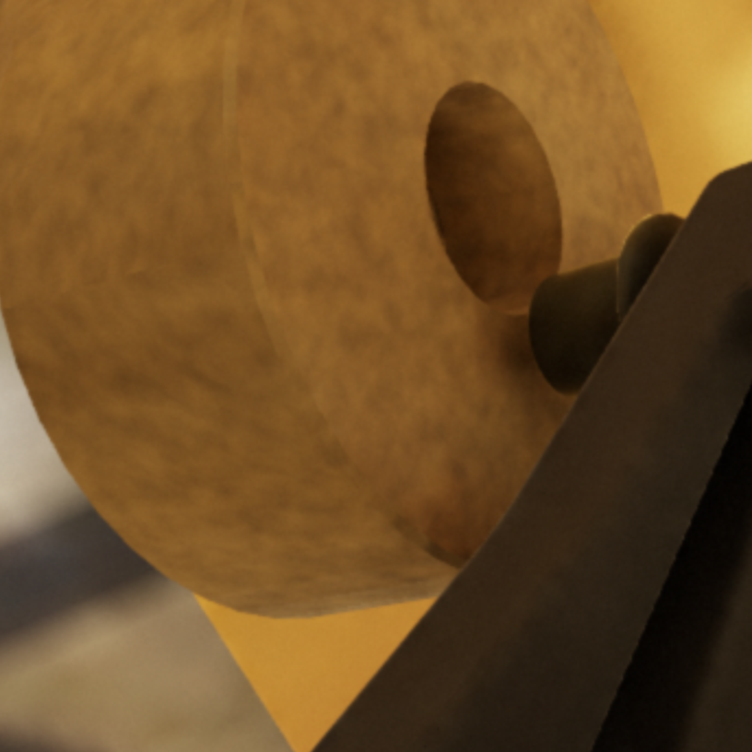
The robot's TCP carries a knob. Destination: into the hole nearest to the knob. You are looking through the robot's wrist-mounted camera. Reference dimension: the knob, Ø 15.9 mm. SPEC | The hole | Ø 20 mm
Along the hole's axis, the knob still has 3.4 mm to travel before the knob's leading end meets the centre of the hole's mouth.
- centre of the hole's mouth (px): (497, 197)
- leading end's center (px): (564, 336)
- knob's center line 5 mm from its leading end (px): (614, 325)
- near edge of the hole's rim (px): (429, 208)
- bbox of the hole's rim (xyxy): [424, 81, 562, 315]
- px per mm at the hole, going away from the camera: 6.3
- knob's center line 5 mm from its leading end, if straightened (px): (616, 324)
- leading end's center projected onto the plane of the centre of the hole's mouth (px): (529, 344)
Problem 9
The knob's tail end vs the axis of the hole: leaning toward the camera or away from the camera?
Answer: toward
